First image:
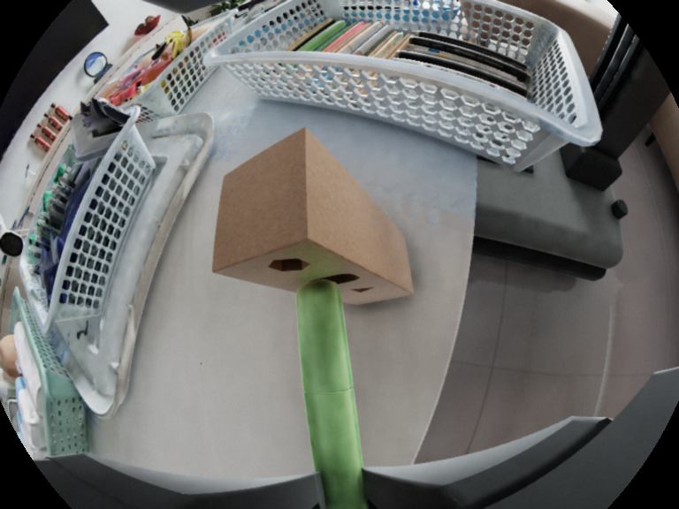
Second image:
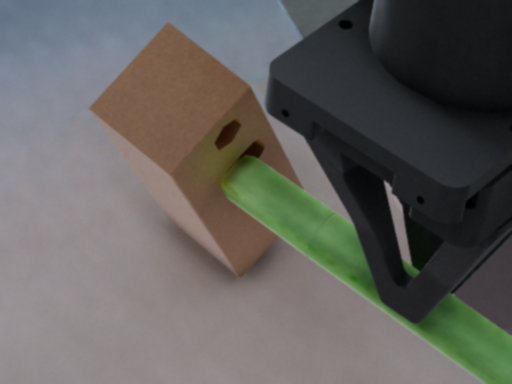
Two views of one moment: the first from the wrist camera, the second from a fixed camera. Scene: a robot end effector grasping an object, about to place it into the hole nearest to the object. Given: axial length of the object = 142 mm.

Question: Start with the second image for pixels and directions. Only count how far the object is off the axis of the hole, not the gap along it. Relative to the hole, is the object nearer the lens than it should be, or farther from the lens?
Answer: Nearer
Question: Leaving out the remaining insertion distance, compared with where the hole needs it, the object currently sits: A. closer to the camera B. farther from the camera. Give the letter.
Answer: A
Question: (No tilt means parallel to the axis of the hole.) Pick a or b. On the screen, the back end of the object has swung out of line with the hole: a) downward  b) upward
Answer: b
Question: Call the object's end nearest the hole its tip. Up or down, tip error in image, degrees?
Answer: Down 3.1°
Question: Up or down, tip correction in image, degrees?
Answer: Up 3.1°
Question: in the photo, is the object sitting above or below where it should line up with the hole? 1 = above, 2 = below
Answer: 2
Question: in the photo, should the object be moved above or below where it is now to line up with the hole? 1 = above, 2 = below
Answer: 1
